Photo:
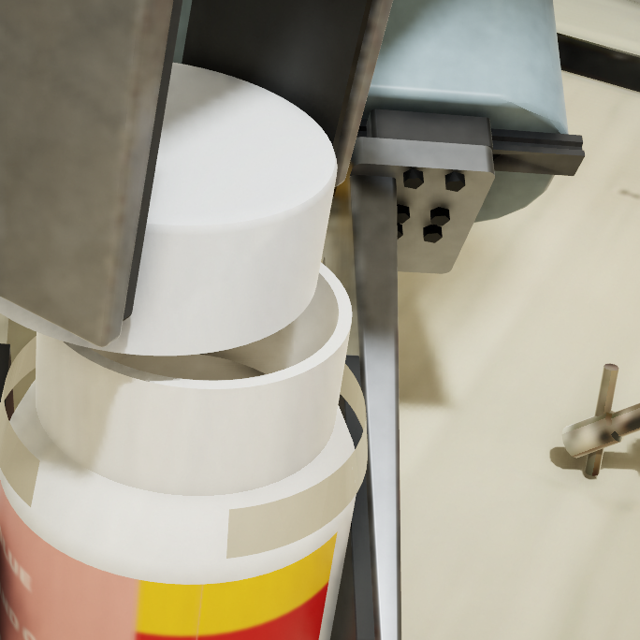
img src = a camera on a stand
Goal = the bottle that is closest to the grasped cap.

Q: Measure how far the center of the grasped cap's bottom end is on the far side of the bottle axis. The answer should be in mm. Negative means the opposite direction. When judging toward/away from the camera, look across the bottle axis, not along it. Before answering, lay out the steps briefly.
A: Leading end at [140, 253], bottle at [197, 295]
Gap along the axis ≈ 5.8 mm
Pushed straight on, it lands at [137, 286]
Its miss has a component of 3.8 px away from the camera
Scale that way ≈ 3.53 px/mm
Offset = 3.8 / 3.53 = 1.1 mm
Answer: 1.1
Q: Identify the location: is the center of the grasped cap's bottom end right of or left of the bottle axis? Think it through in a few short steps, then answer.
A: Leading end at [140, 253], bottle at [197, 295]
Gap along the axis ≈ 5.8 mm
Pushed straight on, it lands at [137, 286]
Its miss has a component of 60.3 px left
Scale that way ≈ 6.81 px/mm
Offset = 60.3 / 6.81 = 8.9 mm
Answer: Left
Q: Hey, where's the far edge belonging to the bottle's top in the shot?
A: [201, 219]
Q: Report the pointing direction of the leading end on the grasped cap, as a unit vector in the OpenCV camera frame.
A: [-0.17, 0.83, 0.53]
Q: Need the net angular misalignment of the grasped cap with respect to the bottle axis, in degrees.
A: 2 degrees
